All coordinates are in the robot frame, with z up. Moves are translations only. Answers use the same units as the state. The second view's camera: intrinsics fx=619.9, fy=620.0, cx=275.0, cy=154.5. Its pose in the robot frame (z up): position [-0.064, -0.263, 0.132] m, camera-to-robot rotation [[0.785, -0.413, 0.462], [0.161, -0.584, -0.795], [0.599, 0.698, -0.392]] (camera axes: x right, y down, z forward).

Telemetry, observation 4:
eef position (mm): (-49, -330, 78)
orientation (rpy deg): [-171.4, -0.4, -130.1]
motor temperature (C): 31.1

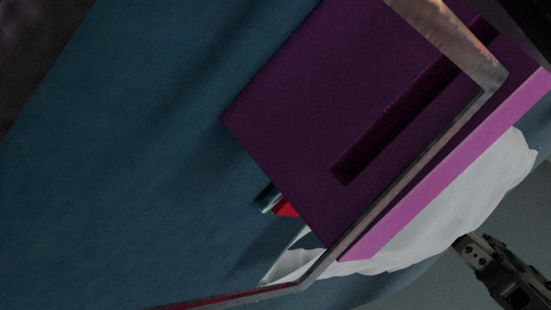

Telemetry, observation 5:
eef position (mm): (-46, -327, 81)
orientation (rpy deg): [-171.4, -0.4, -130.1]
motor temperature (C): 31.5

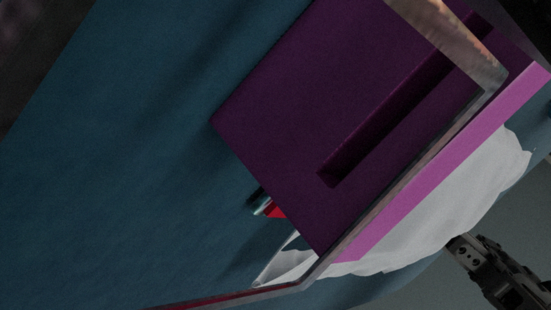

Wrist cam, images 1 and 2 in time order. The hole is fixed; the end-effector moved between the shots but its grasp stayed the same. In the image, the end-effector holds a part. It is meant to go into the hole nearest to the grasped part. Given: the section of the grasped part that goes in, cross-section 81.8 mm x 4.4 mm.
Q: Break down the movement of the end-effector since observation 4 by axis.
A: (3, 3, 3)

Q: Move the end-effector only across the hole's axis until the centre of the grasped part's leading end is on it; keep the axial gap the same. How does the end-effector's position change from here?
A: (15, 16, -25)
